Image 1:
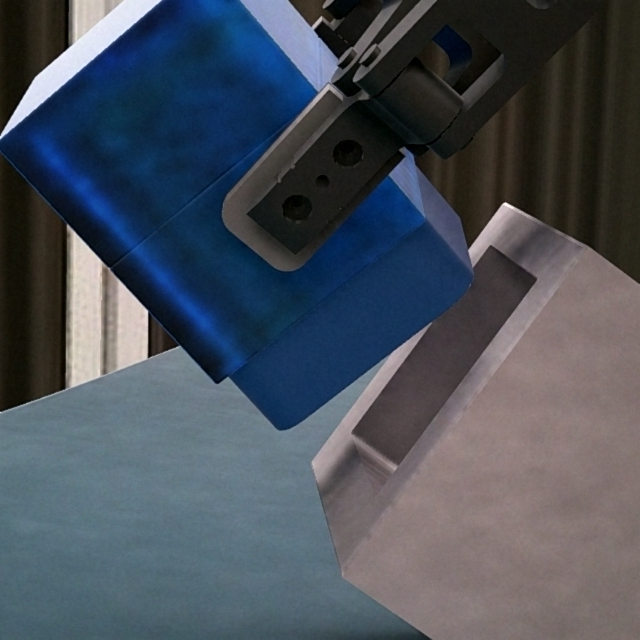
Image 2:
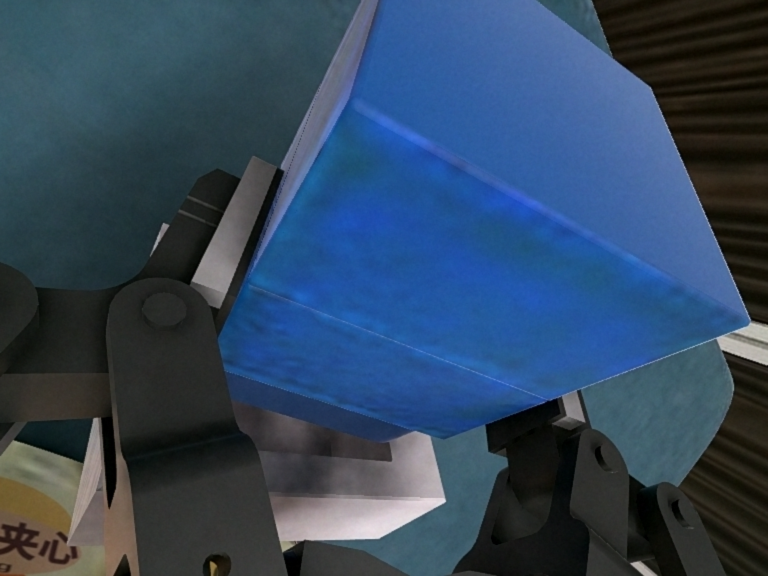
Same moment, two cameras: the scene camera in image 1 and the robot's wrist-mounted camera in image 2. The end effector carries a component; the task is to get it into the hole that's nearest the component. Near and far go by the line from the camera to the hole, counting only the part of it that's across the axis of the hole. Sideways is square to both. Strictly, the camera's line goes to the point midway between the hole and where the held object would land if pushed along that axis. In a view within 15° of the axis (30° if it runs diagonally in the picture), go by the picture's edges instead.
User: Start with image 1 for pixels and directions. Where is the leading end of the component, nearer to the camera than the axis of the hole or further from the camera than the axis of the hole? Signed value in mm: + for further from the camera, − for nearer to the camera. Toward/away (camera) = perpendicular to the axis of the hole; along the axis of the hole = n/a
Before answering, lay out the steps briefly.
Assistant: Image 1: leading end at (372, 320), hole at (436, 361)
Image 2: leading end at (326, 329), hole at (298, 363)
Let g be the gap along the axis, d the offset away from image 1's camera, and s the offset downward in image 1
s ≈ 1.0 mm
In image 1 it looks 18.5 mm out along the axis: 0.98 g + 0.22 d = 18.5
In image 2 it looks -0.3 mm across the axis (right is positive): 0.77 d - 0.64 s = -0.3
Solving: g = 18.8 mm, d = 0.4 mm
So: 0.4
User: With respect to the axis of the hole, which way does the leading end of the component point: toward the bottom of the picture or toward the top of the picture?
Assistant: down
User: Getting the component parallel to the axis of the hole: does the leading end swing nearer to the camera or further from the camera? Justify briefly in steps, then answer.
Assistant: If it were straight, the component would be seen about 80° from end-on
It's seen about 73° from end-on
Its back end leans 80 - 73 = 7° nearer to the camera, so its leading end points further from the camera
So: nearer
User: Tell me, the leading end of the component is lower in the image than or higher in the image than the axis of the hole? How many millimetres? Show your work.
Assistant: Leading end at (372, 320), hole at (436, 361)
Gap along the axis ≈ 18.9 mm
Pushed straight in, it lands at (434, 364)
Its miss has a component of 4.1 px toward the bottom of the picture
Scale that way ≈ 4.07 px/mm
Offset = 4.1 / 4.07 = 1.0 mm
So: 1.0 mm lower
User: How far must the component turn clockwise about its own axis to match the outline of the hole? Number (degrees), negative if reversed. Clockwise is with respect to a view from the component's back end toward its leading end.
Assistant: -11
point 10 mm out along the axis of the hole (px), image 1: (404, 338)
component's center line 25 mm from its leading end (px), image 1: (306, 246)
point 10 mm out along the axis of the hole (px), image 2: (312, 347)
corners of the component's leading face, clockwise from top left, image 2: (260, 220), (415, 288), (400, 449), (193, 389)
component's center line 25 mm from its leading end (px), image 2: (362, 292)
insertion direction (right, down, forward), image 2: [-0.56, 0.62, 0.56]
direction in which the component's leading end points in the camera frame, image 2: [-0.48, 0.46, 0.74]
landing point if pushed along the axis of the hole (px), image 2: (299, 360)
